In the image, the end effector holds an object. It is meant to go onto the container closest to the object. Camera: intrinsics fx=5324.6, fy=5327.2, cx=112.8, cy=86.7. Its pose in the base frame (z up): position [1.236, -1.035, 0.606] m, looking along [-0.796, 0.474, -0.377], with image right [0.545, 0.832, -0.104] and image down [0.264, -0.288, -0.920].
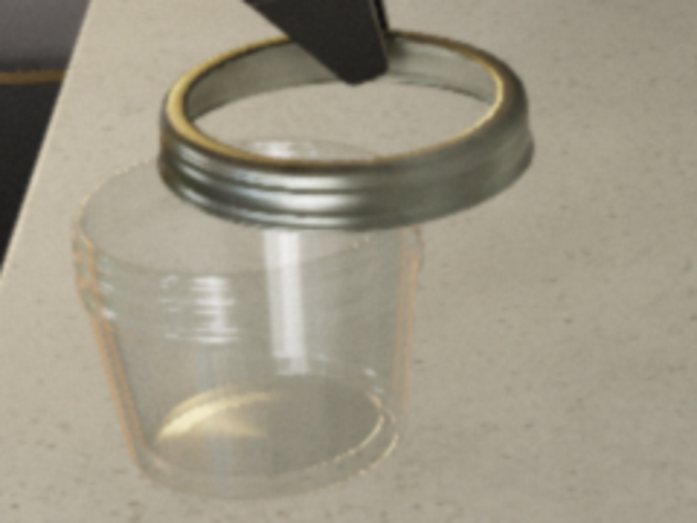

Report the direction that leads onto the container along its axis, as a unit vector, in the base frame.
[0.00, 0.00, -1.00]
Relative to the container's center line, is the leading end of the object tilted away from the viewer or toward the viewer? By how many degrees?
Away, 1.0 deg
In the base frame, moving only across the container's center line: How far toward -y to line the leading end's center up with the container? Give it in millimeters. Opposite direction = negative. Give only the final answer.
20.2
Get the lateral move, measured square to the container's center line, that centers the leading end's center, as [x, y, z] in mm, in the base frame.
[-15.5, -20.2, 0.0]
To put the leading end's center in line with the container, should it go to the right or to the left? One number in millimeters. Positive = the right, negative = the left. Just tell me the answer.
-25.4
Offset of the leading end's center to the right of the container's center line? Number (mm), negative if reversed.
25.4
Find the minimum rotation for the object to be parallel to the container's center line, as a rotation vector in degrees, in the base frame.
[1, -2, 0]
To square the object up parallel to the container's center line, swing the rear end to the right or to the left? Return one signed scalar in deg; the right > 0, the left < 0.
-2.1
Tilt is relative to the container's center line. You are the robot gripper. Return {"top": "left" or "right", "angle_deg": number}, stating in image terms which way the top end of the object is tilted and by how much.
{"top": "right", "angle_deg": 2.1}
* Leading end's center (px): [345, 155]
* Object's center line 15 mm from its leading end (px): [342, 97]
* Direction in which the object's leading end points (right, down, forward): [0.07, 0.92, 0.39]
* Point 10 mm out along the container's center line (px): [239, 165]
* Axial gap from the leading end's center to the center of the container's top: 10.8 mm
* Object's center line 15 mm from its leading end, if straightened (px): [340, 97]
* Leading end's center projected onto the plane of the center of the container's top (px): [349, 196]
